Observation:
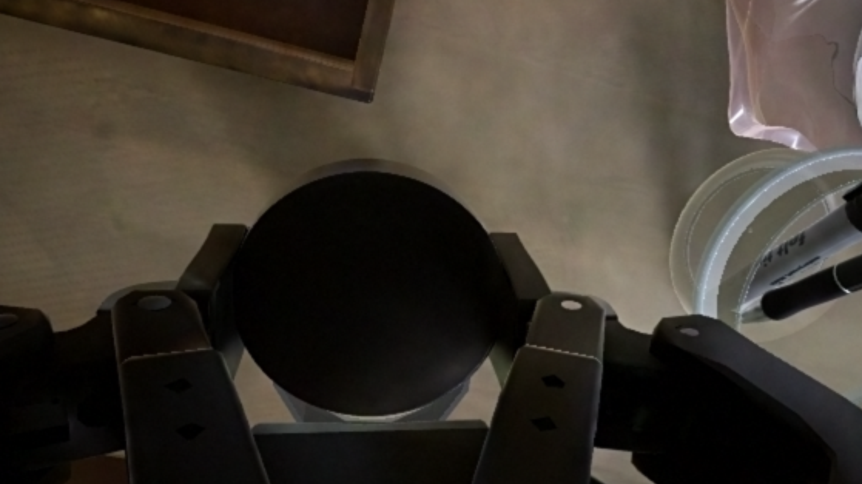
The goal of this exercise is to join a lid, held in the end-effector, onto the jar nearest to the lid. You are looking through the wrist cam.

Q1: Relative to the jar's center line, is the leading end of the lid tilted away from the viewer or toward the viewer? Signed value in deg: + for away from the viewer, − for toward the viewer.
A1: -1
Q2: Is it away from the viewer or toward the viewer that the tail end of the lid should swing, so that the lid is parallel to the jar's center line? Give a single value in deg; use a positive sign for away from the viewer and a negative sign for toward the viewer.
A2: -1
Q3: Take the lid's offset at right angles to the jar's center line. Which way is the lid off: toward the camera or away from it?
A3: Toward the camera, 24 mm.
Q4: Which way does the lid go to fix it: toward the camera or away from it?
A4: Away from the camera, 24 mm.
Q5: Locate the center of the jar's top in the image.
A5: (374, 364)
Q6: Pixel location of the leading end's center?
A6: (371, 278)
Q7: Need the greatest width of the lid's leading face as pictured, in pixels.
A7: 254 px
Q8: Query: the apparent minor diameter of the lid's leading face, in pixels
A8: 229 px
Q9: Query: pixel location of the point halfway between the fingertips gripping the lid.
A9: (372, 264)
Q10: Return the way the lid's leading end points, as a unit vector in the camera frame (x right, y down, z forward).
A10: [-0.15, -0.32, 0.93]
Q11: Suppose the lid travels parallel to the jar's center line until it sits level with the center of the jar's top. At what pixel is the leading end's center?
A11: (371, 265)
